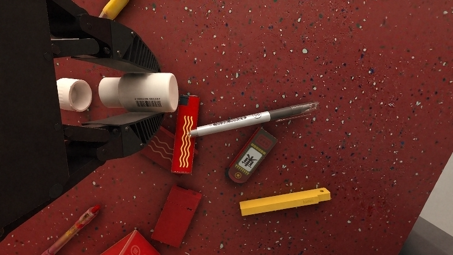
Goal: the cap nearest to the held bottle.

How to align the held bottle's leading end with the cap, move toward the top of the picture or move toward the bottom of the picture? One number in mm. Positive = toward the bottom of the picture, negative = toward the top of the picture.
6
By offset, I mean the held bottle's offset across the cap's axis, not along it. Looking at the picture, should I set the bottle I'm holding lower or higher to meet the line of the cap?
lower
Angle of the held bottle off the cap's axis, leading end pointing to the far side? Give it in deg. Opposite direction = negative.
1.3
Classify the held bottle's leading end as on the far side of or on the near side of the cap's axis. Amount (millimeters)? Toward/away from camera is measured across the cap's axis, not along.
near side, 16 mm
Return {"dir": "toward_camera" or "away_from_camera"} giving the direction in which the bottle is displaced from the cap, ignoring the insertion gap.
{"dir": "toward_camera"}
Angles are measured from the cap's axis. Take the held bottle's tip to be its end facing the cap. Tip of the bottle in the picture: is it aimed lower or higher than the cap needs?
lower
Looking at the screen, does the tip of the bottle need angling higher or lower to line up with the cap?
Higher
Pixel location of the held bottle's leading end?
[108, 92]
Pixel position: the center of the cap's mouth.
[81, 96]
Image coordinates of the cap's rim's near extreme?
[70, 94]
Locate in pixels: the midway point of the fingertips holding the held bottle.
[150, 93]
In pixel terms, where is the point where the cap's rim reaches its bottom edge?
[80, 109]
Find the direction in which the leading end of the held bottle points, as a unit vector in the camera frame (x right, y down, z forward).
[-1.00, 0.00, -0.01]
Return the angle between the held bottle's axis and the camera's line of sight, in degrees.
58.6 degrees
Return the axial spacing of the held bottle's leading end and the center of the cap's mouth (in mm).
35 mm
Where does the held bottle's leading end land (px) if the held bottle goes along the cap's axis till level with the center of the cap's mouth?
[67, 87]
